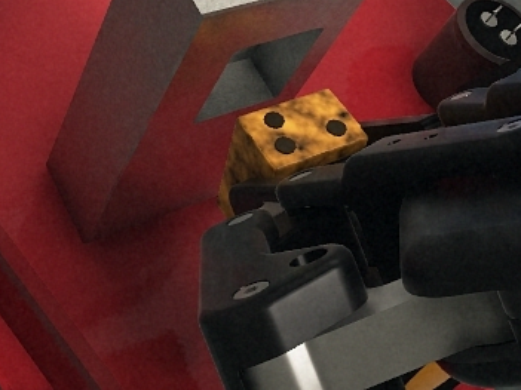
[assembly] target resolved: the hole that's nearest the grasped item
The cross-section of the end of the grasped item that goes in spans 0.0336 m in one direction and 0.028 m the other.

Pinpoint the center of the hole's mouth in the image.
[257, 75]
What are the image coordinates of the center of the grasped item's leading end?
[270, 145]
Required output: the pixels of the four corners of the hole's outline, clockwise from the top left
[235, 50], [326, 25], [277, 97], [192, 124]
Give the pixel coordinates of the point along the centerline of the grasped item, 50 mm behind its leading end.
[387, 298]
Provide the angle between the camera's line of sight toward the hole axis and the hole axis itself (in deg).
69°
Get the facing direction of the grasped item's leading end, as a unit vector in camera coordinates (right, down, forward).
[-0.50, -0.63, 0.59]
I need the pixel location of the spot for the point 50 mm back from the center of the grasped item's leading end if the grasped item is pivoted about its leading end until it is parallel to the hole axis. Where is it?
[374, 320]
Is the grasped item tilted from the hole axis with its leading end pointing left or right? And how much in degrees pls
Left, 6°
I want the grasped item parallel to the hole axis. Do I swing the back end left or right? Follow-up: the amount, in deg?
Left, 6°
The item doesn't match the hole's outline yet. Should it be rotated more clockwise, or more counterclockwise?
It should be rotated more clockwise.
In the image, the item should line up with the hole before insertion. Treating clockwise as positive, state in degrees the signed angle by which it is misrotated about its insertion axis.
-3°
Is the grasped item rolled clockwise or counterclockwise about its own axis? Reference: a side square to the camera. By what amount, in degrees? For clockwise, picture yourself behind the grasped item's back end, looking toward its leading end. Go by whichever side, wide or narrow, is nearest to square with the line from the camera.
Clockwise, 34°
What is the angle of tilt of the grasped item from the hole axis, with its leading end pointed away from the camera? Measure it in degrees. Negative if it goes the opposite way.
13
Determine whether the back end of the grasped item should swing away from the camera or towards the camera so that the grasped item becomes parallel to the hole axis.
Away
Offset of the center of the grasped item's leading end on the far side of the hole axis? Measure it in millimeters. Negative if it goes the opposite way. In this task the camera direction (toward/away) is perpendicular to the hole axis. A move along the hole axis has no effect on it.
1.9
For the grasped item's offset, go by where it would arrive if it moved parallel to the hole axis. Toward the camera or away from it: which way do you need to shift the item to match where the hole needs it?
Toward
